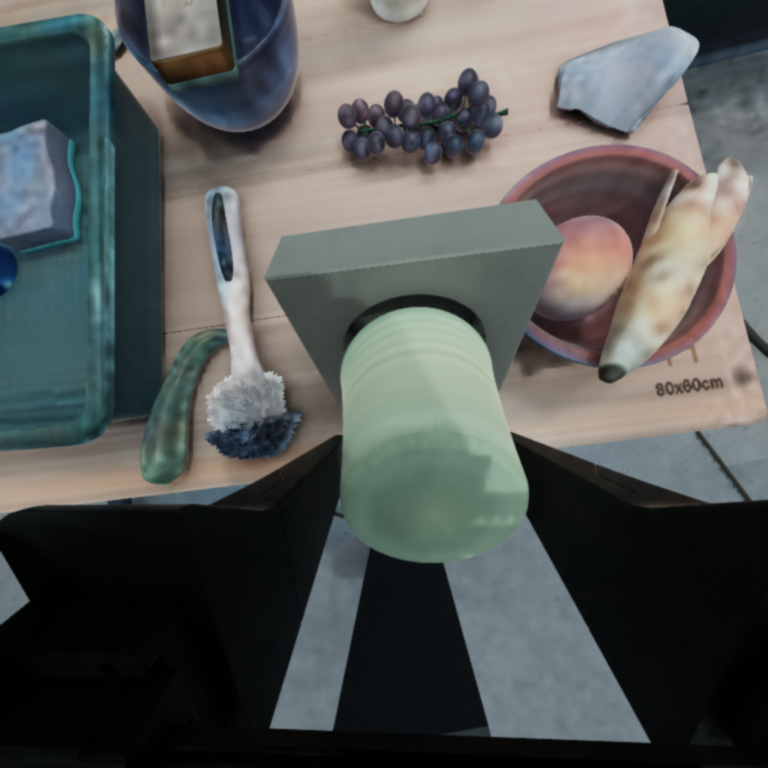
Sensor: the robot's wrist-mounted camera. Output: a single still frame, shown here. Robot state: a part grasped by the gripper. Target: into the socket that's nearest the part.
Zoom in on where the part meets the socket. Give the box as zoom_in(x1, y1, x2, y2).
zoom_in(190, 200, 630, 640)
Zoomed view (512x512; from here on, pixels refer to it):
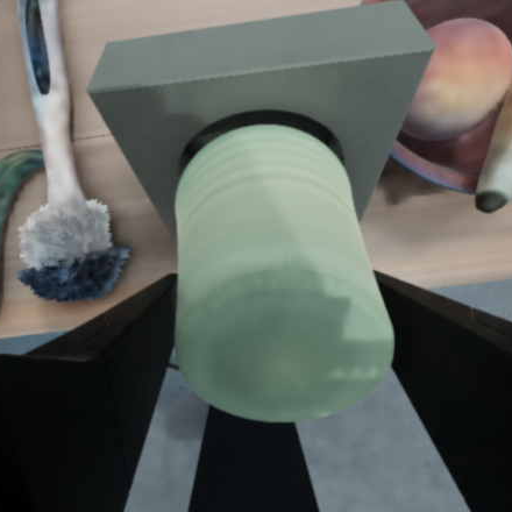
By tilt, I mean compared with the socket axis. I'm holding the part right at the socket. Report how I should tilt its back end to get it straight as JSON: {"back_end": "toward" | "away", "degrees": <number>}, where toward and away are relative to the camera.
{"back_end": "away", "degrees": 28.4}
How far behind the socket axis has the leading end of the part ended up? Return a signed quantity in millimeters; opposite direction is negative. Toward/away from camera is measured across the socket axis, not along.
-0.5
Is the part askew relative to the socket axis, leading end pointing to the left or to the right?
Left
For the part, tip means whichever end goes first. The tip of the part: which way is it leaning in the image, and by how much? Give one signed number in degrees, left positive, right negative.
1.8°
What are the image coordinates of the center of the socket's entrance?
[259, 177]
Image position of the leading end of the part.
[261, 212]
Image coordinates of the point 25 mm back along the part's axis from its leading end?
[265, 242]
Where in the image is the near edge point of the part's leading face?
[253, 124]
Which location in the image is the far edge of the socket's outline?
[262, 220]
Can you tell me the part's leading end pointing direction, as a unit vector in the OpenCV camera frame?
[0.04, -0.47, 0.88]
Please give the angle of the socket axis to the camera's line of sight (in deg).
49.7°
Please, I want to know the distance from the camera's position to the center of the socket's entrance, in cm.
15.4 cm
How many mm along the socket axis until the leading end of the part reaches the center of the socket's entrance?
21.4 mm
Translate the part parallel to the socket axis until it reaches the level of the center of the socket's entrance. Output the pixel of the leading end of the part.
[259, 176]
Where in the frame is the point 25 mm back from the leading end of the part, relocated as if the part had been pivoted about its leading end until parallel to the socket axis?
[265, 262]
